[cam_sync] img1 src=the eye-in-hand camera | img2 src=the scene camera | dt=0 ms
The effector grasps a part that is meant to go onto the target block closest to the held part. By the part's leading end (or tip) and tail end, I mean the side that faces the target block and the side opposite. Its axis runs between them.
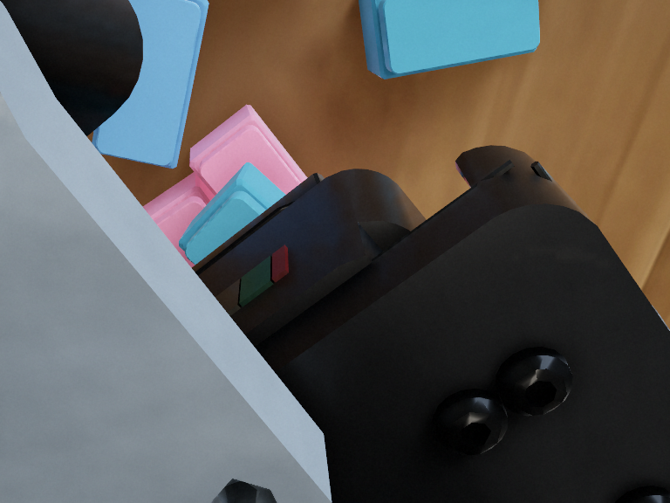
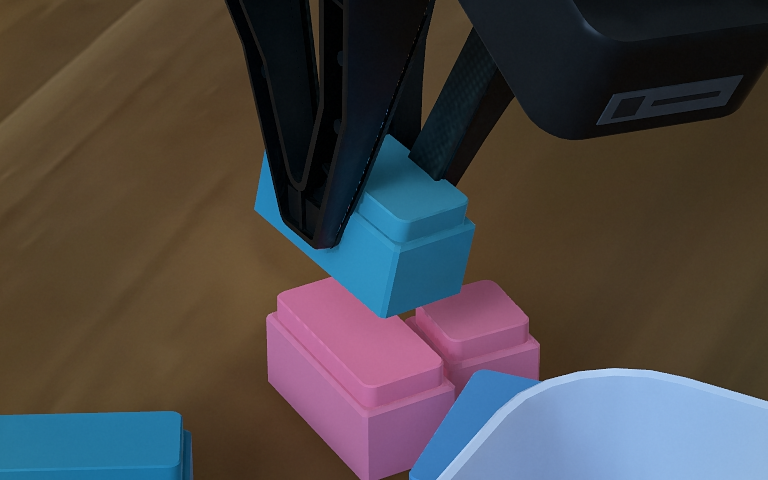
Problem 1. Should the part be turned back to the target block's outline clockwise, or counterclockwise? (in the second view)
clockwise

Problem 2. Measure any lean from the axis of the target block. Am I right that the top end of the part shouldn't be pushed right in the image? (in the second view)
Yes

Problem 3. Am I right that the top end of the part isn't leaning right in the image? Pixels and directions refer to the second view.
No

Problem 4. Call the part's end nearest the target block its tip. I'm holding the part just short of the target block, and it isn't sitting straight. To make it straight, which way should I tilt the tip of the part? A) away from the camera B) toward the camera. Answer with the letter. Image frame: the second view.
B

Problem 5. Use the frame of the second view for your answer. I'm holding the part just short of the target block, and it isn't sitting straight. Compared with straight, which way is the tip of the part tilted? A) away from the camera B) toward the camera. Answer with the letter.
A

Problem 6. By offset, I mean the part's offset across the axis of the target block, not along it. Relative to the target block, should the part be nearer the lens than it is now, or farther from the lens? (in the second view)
Nearer
